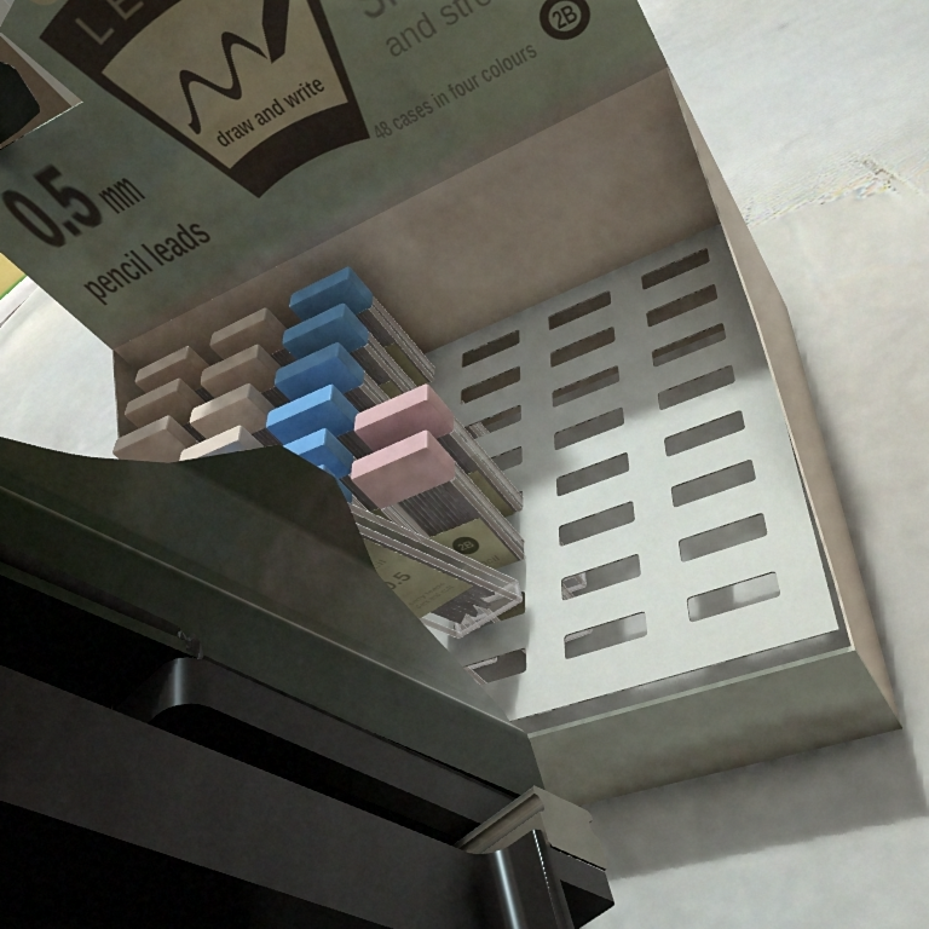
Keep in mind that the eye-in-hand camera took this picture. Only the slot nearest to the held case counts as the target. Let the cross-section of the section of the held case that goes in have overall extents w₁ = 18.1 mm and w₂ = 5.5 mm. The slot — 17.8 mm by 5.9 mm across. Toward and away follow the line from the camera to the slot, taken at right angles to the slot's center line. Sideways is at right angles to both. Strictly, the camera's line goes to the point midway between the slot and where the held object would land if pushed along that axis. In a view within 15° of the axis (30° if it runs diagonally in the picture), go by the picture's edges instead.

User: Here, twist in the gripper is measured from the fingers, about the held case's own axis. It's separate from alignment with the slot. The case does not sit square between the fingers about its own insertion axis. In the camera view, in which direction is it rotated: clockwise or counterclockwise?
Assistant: Clockwise

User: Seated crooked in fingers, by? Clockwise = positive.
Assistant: +9.4°

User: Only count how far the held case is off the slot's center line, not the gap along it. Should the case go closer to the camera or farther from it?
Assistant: Farther

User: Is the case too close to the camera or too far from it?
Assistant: Too close

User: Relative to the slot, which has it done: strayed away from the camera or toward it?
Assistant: toward

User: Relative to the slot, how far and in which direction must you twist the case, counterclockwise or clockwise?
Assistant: Twist it 6.5° clockwise.

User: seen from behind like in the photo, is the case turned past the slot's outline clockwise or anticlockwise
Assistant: anticlockwise

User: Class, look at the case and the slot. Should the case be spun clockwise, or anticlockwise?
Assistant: clockwise

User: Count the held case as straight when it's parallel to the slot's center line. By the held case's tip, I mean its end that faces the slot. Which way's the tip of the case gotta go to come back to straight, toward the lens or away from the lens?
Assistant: Toward

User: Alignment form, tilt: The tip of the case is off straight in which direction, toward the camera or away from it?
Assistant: The tip is off straight by 4.6° away from the camera.

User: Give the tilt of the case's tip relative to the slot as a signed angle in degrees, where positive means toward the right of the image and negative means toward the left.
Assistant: +15.0°

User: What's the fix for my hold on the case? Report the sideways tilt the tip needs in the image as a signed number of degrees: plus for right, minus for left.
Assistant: -15.0°
